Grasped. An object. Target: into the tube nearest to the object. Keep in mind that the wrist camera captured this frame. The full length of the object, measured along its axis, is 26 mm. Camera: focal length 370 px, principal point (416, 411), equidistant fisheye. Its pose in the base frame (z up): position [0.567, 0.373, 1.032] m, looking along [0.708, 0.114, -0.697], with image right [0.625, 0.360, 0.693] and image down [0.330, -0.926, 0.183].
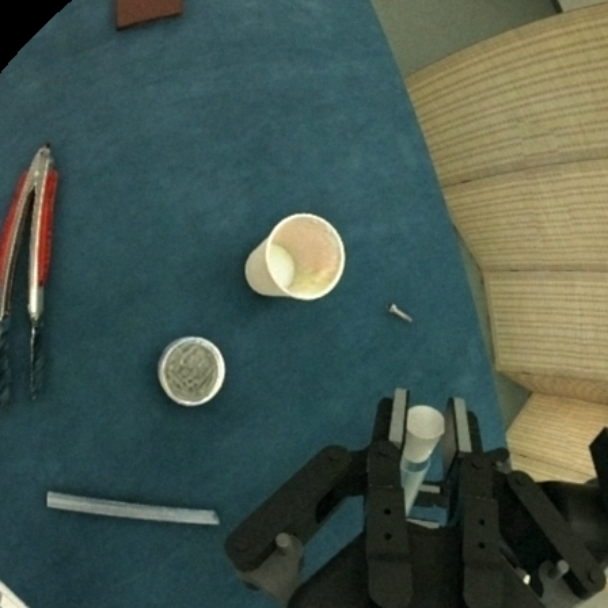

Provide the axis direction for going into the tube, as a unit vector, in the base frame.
[0.60, -0.60, -0.53]
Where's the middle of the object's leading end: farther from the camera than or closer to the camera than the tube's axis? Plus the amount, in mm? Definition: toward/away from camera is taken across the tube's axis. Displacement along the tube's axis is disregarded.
closer, 6.5 mm
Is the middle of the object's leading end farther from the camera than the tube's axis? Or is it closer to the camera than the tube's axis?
closer
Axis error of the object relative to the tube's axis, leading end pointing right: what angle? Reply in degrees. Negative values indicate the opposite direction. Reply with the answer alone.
0.9
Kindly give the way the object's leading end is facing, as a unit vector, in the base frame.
[0.62, -0.58, -0.53]
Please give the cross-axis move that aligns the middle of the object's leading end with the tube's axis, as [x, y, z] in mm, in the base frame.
[2.8, 5.1, -2.7]
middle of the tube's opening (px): (412, 458)
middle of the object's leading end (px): (415, 451)
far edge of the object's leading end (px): (419, 440)
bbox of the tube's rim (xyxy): [397, 445, 428, 471]
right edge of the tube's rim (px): (428, 463)
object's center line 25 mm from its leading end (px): (424, 422)
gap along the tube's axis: 15.1 mm
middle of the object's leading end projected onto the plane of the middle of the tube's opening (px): (409, 466)
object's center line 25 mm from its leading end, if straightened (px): (425, 421)
